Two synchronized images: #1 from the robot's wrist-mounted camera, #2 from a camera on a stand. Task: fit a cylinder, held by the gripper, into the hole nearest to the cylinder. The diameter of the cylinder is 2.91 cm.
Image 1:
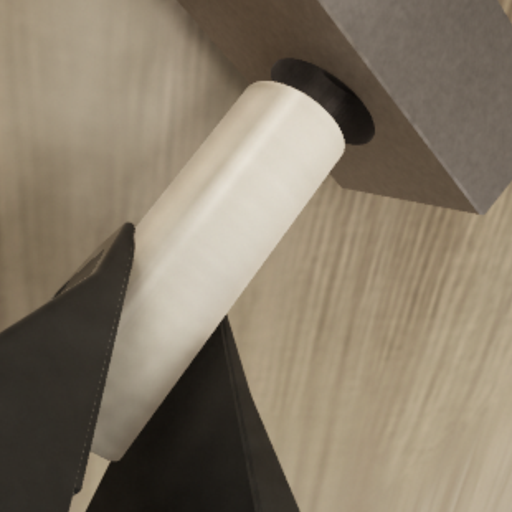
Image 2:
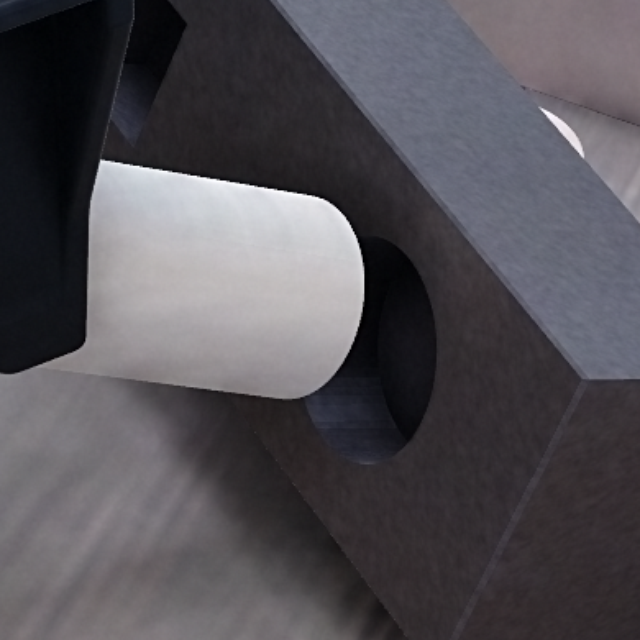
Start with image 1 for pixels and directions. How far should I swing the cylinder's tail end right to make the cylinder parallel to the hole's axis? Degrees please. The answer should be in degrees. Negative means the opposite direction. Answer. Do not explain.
-3
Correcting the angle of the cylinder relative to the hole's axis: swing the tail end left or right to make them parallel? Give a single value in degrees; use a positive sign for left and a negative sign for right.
3
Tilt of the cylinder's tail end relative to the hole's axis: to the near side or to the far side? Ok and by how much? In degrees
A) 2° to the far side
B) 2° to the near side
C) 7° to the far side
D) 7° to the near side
D
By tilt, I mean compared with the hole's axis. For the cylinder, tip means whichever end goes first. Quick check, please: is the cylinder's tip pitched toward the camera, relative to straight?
No
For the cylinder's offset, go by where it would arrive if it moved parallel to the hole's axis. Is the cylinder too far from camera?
No
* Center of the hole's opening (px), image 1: (320, 103)
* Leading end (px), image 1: (292, 123)
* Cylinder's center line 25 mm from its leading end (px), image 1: (235, 198)
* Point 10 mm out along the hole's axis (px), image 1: (296, 131)
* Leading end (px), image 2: (296, 297)
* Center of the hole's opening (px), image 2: (365, 349)
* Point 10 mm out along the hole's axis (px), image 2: (309, 349)
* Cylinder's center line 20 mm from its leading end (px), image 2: (188, 281)
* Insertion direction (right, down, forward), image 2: [0.79, 0.00, 0.61]
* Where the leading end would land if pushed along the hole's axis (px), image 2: (362, 297)
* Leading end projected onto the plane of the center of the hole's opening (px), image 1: (321, 88)
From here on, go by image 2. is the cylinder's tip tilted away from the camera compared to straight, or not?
yes
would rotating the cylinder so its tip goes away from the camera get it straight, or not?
no
